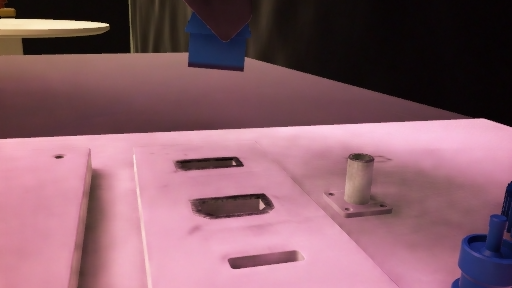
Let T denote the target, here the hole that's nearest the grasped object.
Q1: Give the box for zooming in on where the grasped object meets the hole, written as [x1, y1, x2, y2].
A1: [120, 20, 340, 240]
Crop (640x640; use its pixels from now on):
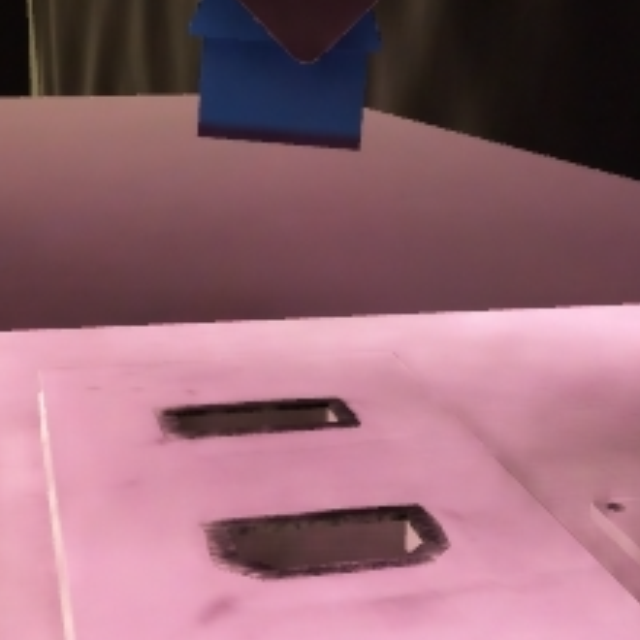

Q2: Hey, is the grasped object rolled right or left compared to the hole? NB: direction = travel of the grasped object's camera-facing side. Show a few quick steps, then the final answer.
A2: Across its lower end, its midline runs from (199, 133) to (358, 147)
Matched to the hole, that would run from (200, 135) to (356, 145)
So it's rolled about 13° left
=> Left

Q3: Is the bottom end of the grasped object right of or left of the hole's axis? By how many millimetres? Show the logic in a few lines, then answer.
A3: Lower end at (279, 140), hole at (258, 416)
Gap along the axis ≈ 33.2 mm
Pushed straight in, it lands at (277, 412)
Its miss has a component of 19.1 px right
Scale that way ≈ 8.24 px/mm
Offset = 19.1 / 8.24 = 2.3 mm
=> Right, 2.3 mm

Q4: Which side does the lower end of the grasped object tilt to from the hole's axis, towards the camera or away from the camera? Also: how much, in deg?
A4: Towards, 1°
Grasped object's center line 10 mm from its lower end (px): (285, 52)
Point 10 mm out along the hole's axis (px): (258, 337)
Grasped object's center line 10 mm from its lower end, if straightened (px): (280, 52)
